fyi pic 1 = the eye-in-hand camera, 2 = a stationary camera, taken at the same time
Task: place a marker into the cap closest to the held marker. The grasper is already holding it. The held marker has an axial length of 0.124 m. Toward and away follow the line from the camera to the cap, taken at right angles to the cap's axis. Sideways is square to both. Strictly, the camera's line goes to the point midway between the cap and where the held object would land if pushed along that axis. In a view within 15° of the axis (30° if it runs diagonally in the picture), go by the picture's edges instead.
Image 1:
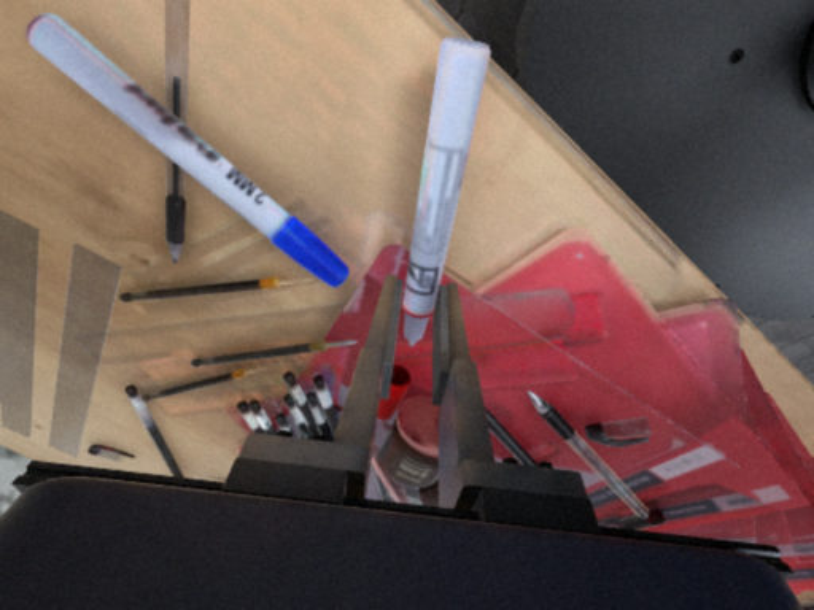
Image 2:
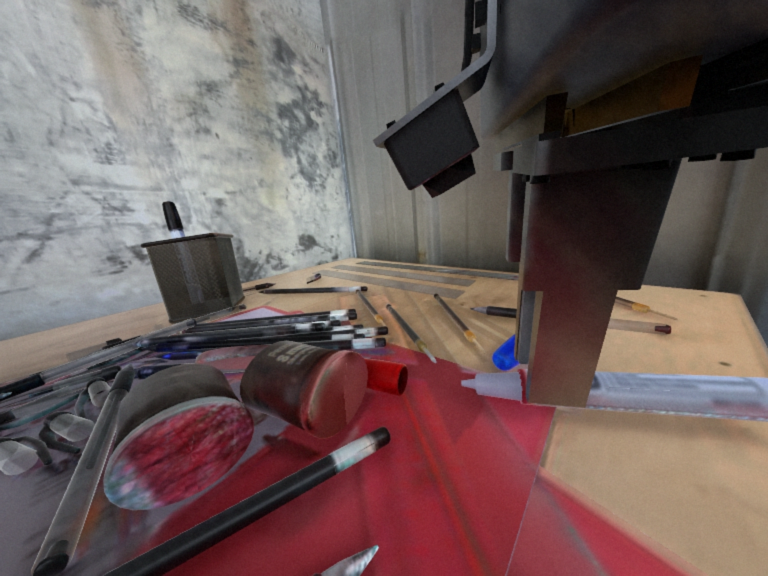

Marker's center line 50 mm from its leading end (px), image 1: [428, 260]
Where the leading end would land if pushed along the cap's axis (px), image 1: [395, 382]
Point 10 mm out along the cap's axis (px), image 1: [402, 363]
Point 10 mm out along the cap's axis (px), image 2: [421, 383]
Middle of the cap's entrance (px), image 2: [402, 380]
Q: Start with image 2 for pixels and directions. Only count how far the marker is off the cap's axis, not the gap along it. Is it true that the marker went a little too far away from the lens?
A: No
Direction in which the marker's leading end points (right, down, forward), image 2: [-0.95, 0.05, 0.32]
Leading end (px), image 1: [411, 344]
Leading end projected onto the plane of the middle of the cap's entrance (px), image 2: [402, 371]
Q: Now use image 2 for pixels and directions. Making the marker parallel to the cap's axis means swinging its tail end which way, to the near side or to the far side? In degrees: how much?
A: Near side, 4°
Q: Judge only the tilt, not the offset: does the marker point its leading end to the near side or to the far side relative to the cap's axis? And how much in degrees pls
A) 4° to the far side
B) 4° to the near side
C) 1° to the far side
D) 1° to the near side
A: B
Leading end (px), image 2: [461, 383]
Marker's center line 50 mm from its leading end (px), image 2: [589, 390]
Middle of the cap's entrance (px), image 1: [397, 375]
